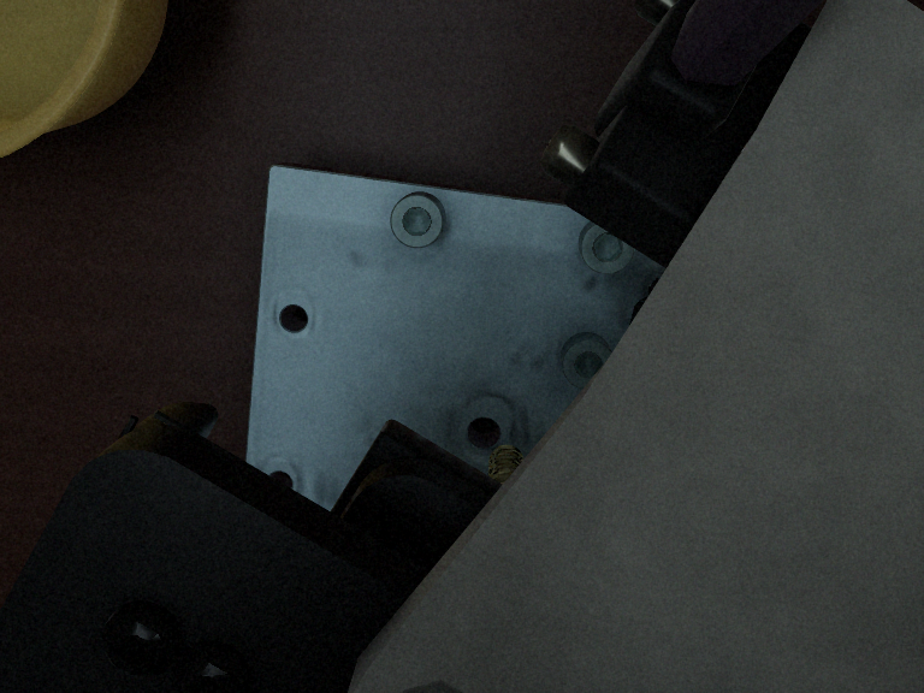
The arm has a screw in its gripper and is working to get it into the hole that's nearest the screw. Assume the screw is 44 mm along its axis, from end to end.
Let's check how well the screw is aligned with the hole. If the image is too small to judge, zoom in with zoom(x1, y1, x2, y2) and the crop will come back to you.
zoom(440, 360, 590, 510)
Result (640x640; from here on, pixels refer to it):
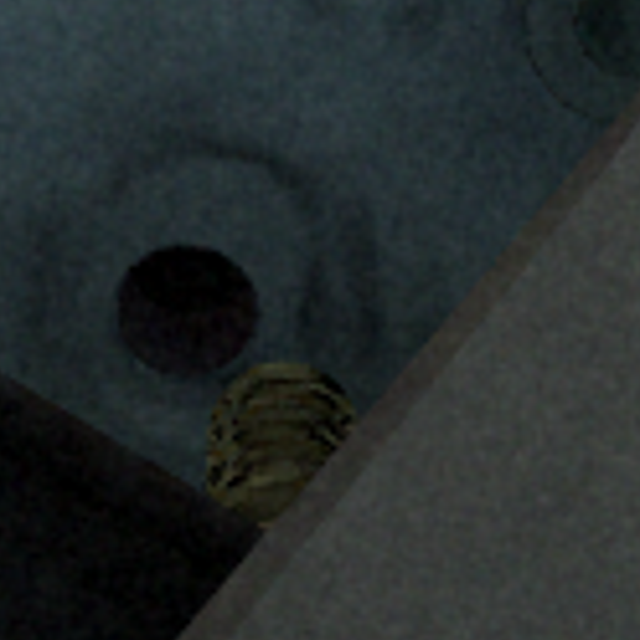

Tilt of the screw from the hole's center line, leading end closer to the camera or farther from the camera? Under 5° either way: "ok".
ok

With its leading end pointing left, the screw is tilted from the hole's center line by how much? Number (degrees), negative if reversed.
0

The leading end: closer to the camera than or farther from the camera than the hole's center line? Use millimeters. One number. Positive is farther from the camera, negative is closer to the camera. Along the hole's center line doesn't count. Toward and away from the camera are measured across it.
-4.4

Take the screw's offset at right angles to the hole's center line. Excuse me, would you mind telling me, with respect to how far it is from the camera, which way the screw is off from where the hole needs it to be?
Too near the camera
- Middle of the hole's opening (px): (185, 314)
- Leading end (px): (290, 420)
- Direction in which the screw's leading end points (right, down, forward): [0.06, -0.23, 0.97]
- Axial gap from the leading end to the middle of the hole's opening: 29.2 mm
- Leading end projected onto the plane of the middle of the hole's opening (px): (291, 248)
